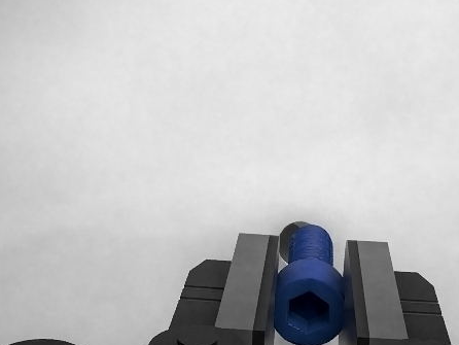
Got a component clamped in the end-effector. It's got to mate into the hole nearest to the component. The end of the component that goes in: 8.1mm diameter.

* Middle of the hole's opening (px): (299, 244)
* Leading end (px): (311, 244)
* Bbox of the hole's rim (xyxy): [278, 222, 321, 267]
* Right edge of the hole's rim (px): (321, 244)
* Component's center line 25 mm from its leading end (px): (308, 304)
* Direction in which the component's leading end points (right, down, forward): [0.03, -0.32, 0.95]
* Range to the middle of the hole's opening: 18.9 cm
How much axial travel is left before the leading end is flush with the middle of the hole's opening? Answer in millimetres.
Unclear from nearly end-on: roughly 0 to 16 mm. A side view would settle it.
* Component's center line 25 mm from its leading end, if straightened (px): (347, 249)
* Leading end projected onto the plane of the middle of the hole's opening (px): (300, 242)
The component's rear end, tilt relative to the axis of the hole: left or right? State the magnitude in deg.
Left, 14°
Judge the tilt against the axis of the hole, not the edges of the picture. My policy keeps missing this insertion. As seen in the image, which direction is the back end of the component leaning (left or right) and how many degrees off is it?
Left, 14 degrees
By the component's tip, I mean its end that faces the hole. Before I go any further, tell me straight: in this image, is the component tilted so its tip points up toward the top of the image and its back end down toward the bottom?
Yes
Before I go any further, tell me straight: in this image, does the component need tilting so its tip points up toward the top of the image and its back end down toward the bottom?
No
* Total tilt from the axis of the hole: 26°
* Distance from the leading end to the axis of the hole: 0.3 mm
